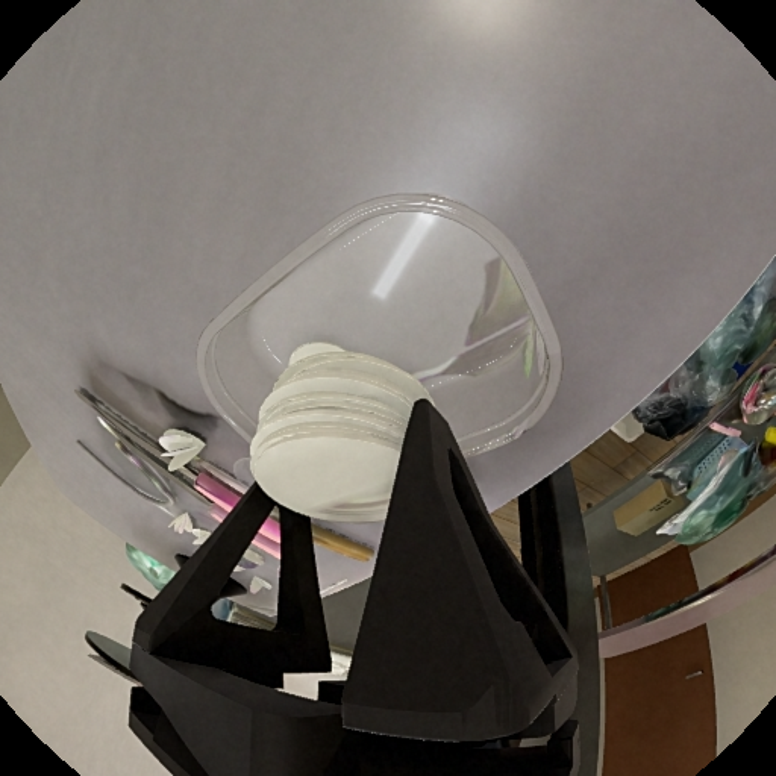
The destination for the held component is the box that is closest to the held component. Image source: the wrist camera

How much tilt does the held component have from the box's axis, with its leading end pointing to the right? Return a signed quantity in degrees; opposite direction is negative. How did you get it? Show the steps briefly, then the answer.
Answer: Leading end at (348, 408)
30 mm back along its center line: (339, 487)
If it were straight, that would be at (322, 479)
The difference has a component of 18.9 px to the right
At about 3.55 px/mm, that's 18.9 / 3.55 = 5.3 mm
Its back end leans asin(5.3 / 30) = 10° that way, so its leading end points to the left
Answer: -10

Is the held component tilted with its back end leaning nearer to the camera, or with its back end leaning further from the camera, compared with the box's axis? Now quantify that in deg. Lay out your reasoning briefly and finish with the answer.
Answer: If it were straight, the held component would be seen about 45° from end-on
It's seen about 50° from end-on
Its back end leans 50 - 45 = 5° further from the camera, so its leading end points nearer to the camera
Answer: further, 5°

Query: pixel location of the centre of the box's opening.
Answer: (353, 389)

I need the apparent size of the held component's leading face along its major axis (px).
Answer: 153 px

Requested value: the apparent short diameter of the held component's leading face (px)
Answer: 99 px

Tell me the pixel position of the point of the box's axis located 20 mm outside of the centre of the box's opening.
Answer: (338, 428)

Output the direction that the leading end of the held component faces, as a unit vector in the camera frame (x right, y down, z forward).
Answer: [0.02, -0.72, 0.70]

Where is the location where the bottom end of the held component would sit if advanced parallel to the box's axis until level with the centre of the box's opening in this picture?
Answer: (355, 391)

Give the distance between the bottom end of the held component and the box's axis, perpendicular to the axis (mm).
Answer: 1.0 mm
